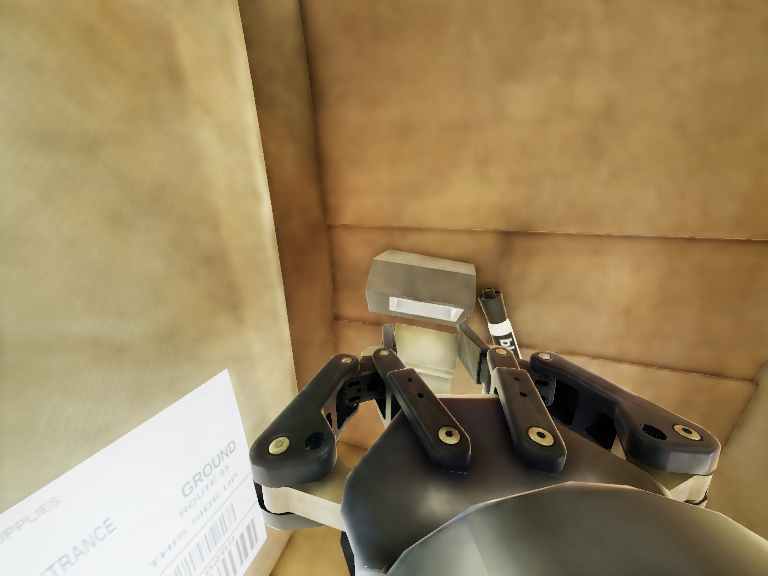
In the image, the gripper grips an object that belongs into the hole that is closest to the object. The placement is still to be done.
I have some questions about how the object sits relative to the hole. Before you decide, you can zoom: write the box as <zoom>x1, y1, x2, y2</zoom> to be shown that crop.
<zoom>370, 230, 520, 380</zoom>
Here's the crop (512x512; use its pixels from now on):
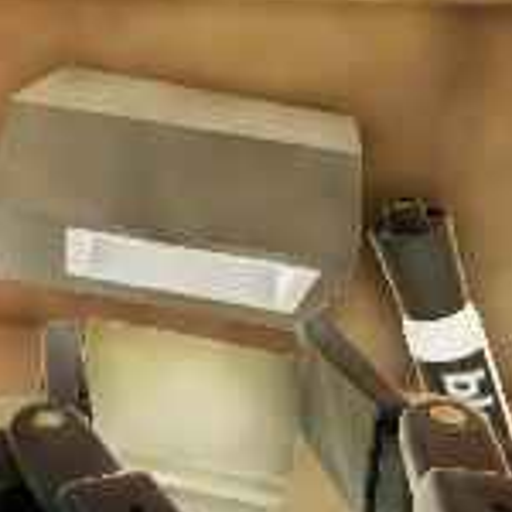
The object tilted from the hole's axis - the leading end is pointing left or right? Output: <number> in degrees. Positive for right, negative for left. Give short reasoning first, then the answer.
Leading end at [190, 350]
20 mm back along its center line: [177, 446]
If it were straight, that would be at [178, 447]
The difference has a component of 1.5 px left
At about 5.19 px/mm, that's 1.5 / 5.19 = 0.3 mm
Its tail end leans asin(0.3 / 20) = 1° that way, so its leading end points right
Answer: 1
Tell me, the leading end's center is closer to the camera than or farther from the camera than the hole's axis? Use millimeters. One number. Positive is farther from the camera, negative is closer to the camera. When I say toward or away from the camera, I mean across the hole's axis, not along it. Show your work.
Leading end at [190, 350], hole at [184, 272]
Gap along the axis ≈ 18.2 mm
Pushed straight in, it lands at [200, 270]
Its miss has a component of 4.0 px closer to the camera
Scale that way ≈ 1.85 px/mm
Offset = 4.0 / 1.85 = 2.2 mm
Answer: -2.2
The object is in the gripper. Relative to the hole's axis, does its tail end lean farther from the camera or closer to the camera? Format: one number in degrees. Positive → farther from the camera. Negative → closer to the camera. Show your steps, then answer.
If it were straight, the object would be seen about 71° from end-on
It's seen about 71° from end-on
Its tail end leans 71 - 71 = 0°
Answer: 0
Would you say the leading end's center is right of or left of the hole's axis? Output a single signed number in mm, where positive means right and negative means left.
3.3
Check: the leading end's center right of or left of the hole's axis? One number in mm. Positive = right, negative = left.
3.3
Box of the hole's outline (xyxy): [84, 234, 297, 306]
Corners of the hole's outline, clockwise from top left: [86, 234], [297, 271], [275, 306], [84, 272]
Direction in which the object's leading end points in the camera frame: [0.21, -0.86, 0.46]
